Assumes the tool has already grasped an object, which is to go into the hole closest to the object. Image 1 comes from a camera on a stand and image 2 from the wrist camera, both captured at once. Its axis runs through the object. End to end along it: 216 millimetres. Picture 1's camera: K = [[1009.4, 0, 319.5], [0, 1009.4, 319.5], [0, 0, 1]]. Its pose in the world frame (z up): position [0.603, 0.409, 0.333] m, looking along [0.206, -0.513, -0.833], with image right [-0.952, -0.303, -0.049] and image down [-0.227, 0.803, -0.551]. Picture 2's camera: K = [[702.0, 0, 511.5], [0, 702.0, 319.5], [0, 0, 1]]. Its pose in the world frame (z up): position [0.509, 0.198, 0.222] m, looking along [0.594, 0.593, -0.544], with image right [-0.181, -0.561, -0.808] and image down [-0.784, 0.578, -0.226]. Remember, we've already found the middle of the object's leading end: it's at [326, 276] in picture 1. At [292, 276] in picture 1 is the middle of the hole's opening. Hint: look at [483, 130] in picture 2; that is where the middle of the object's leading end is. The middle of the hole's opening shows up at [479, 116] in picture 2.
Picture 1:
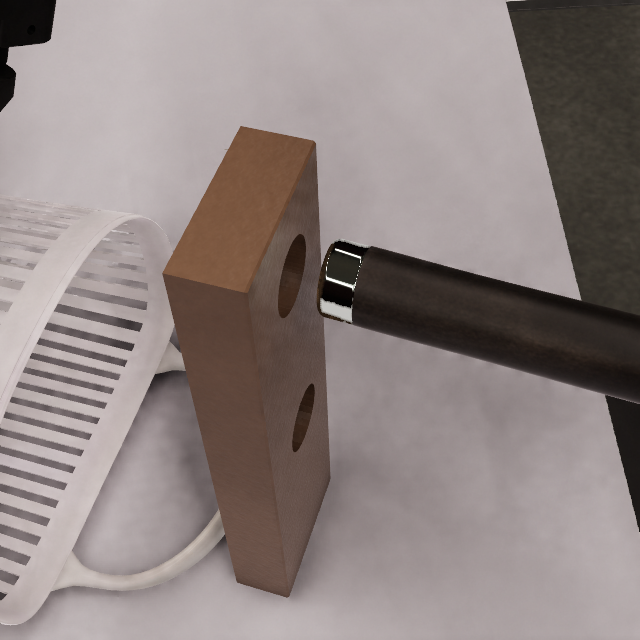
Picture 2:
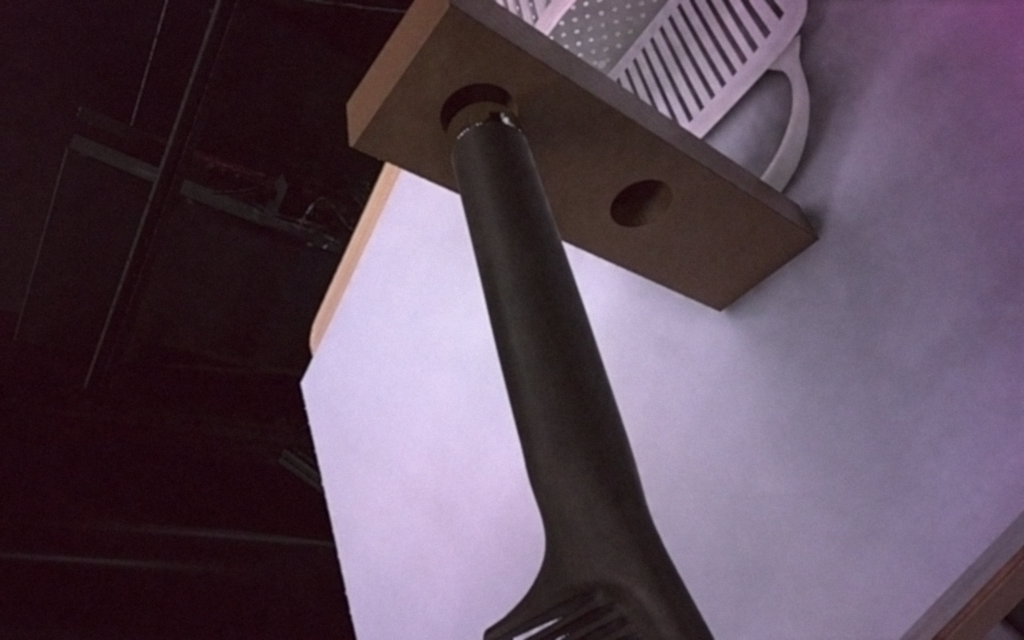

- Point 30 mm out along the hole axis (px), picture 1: [416, 304]
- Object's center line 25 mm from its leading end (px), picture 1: [430, 301]
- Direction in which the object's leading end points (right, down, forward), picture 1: [-0.95, -0.24, 0.20]
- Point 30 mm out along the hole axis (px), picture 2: [498, 194]
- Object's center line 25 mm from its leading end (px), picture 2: [500, 198]
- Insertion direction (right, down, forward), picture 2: [-0.18, -0.78, 0.59]
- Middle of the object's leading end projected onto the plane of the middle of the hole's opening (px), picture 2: [478, 111]
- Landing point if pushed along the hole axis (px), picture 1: [293, 268]
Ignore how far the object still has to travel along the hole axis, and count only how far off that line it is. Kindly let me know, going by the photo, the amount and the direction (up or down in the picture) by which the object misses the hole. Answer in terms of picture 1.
Up, 1.8 mm
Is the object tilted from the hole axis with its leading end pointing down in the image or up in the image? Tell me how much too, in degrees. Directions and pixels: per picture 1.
1° up
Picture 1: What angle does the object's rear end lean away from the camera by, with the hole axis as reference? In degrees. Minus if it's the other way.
0
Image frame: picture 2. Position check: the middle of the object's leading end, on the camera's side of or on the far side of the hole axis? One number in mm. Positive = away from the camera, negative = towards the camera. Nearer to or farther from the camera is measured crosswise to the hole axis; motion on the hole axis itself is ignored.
-1.8
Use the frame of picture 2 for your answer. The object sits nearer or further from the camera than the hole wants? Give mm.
Nearer, 1.8 mm.
